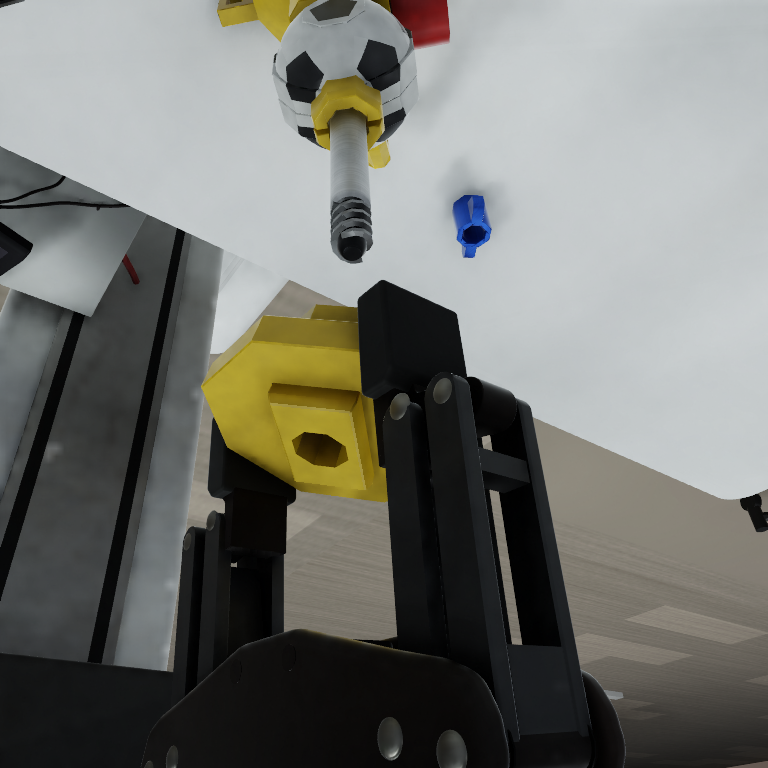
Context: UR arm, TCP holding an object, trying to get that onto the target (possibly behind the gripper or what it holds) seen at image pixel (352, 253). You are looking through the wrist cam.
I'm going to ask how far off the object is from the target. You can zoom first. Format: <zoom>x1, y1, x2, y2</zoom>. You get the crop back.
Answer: <zoom>160, 160, 510, 510</zoom>
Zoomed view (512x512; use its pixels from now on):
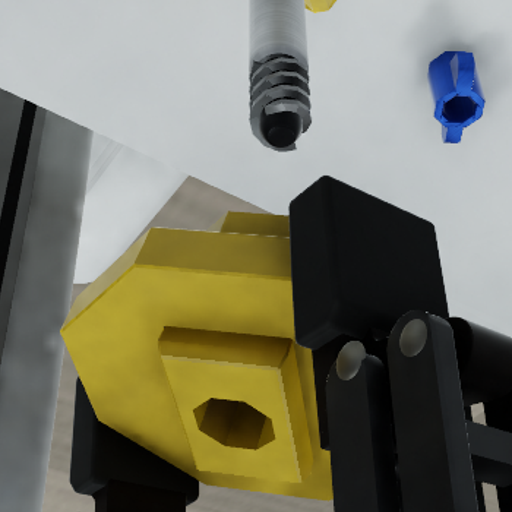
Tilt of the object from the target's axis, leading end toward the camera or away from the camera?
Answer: Away
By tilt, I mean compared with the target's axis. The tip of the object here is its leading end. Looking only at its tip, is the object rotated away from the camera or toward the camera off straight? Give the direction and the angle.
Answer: Away from the camera, 4°
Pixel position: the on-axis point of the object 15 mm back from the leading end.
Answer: (255, 358)
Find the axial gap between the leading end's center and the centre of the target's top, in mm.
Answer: 25 mm
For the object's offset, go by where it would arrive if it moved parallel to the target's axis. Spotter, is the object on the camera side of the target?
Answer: No
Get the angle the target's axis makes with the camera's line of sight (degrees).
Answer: 42°
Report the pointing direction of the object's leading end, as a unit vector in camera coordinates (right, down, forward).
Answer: [0.20, -0.74, 0.64]
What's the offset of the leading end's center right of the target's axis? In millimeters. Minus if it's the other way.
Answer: -1
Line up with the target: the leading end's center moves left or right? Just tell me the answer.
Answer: Right
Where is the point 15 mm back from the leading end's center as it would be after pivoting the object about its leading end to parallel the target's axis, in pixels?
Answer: (283, 364)
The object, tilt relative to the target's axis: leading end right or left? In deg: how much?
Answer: Right, 15°
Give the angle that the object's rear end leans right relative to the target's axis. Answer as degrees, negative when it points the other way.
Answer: -15
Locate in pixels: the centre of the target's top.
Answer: (281, 136)
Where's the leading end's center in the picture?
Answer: (280, 283)
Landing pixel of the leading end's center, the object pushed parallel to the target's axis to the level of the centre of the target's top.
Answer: (277, 165)
